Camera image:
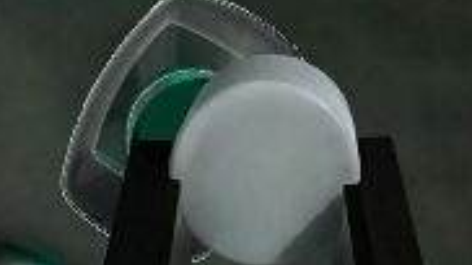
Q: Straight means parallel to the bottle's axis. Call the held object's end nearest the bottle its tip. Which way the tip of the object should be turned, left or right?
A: It should be turned to the left.
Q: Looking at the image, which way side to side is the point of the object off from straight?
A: Right
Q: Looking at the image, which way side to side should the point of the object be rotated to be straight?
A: Left
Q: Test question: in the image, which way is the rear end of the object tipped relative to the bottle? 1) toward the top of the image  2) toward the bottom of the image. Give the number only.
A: 2
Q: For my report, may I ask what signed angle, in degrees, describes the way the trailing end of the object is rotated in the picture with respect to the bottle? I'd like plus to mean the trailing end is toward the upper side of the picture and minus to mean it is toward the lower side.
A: -8°
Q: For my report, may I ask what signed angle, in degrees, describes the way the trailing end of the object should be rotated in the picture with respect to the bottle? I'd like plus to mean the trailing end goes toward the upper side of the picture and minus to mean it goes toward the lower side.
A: +8°
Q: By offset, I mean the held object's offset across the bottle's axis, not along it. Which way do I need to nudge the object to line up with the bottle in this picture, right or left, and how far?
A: Left, 9.0 mm
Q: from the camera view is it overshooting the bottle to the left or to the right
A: to the right
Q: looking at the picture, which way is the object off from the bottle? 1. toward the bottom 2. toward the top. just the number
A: 2
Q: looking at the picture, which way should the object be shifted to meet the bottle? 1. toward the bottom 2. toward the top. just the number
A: 1
